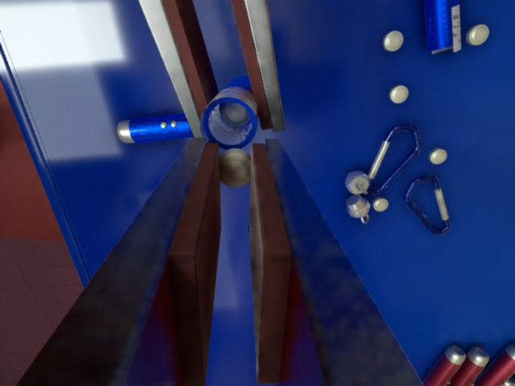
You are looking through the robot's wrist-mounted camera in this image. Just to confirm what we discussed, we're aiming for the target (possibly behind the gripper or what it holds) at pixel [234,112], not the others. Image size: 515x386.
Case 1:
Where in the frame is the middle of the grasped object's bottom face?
(235, 165)
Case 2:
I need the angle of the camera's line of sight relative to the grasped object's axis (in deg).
21°
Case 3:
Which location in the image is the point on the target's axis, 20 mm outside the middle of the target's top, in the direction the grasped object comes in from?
(224, 130)
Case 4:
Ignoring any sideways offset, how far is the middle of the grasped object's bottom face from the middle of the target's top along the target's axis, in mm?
Hard to tell from nearly end-on: about 10 to 21 mm. A side view would help.
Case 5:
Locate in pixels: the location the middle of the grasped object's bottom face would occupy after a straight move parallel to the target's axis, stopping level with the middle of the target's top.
(241, 145)
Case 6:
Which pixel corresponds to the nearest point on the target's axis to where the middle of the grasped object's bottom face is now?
(225, 126)
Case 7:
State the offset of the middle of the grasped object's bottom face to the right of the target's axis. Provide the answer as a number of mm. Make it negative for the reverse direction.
2
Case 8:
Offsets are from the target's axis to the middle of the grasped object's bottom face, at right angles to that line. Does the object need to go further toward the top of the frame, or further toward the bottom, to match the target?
Further toward the top
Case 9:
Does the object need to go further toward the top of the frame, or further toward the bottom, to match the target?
Further toward the top
